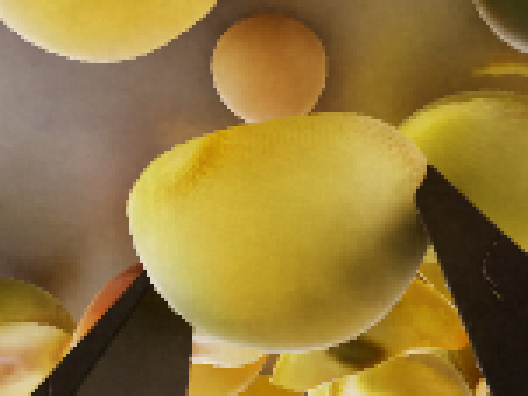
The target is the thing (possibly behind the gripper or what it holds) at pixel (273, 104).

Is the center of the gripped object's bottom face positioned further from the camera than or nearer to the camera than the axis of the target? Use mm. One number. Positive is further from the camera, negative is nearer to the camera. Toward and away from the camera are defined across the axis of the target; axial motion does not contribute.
-3
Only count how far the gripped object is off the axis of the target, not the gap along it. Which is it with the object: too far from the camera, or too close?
Too close to the camera, 3 mm.
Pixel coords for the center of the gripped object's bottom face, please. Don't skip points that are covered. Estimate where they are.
(283, 205)
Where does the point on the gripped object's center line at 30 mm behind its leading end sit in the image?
(297, 334)
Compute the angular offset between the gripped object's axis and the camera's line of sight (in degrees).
54 degrees
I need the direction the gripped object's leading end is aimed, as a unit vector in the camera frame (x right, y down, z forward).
[-0.14, -0.79, 0.60]
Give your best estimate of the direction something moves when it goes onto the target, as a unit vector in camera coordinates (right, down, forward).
[-0.13, -0.79, 0.60]
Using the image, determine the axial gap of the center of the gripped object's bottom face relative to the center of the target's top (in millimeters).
34 mm
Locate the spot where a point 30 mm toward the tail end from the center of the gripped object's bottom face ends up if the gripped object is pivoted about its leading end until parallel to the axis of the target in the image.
(295, 335)
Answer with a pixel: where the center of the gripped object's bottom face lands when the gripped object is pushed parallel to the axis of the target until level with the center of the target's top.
(273, 95)
